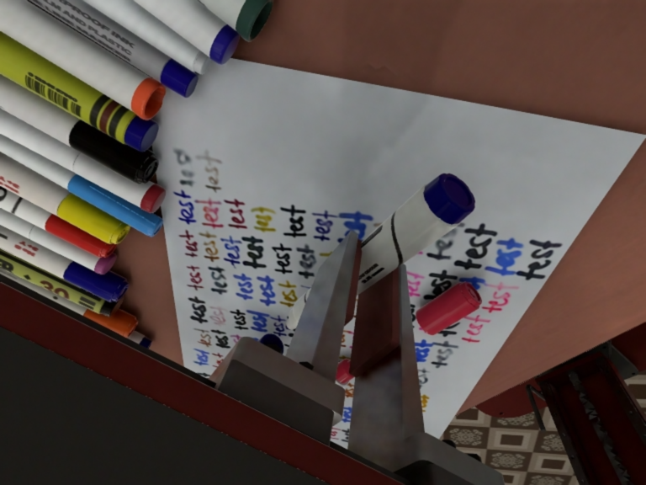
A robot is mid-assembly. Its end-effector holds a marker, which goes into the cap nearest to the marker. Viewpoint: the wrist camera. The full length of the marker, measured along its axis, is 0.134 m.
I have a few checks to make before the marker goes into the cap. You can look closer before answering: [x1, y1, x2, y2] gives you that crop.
[240, 270, 340, 370]
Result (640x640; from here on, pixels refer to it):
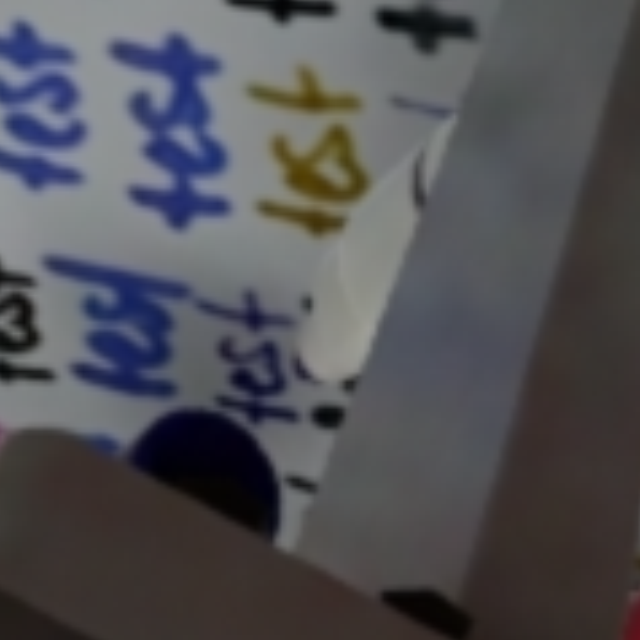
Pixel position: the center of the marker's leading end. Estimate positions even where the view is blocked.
x=300, y=371
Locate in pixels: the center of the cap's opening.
x=212, y=485
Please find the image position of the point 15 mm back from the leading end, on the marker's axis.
x=366, y=318
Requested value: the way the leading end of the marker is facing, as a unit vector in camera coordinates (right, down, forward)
[-0.46, 0.48, 0.75]
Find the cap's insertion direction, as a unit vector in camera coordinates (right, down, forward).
[-0.61, 0.58, 0.54]
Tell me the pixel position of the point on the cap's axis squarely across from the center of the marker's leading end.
x=309, y=408
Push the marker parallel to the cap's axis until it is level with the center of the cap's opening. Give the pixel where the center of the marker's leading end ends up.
x=204, y=450
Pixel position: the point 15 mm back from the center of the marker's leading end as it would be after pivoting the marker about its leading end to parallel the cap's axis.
x=395, y=293
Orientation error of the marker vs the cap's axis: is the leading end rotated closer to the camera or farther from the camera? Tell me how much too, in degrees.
Farther, 16°
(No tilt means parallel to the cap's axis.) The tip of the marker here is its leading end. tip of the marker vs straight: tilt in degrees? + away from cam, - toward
+16°
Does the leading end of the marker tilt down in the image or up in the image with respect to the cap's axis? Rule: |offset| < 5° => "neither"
neither
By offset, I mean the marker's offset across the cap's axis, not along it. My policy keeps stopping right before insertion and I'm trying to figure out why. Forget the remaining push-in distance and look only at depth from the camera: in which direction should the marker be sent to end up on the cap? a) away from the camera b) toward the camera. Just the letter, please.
b
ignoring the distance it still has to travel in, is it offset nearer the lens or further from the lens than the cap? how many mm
further from the lens, 1.8 mm
